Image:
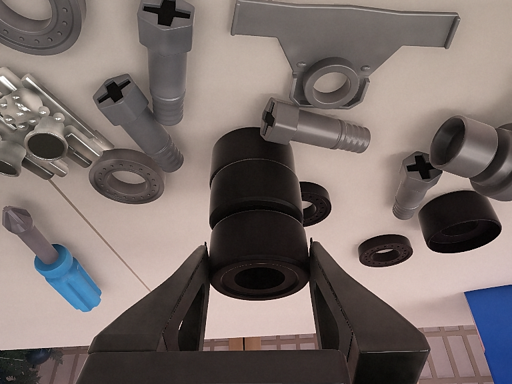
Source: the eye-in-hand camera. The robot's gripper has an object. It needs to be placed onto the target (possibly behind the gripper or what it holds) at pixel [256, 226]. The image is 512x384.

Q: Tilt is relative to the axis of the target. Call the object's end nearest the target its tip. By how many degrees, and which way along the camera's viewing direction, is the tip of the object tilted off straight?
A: 1.8° away from the camera
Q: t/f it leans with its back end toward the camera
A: true
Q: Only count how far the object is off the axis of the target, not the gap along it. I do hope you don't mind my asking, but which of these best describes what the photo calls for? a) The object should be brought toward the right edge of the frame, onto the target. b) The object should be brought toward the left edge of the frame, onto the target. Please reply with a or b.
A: b
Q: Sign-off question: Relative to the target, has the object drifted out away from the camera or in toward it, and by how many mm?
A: Out away from the camera, 3.7 mm
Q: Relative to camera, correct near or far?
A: Near
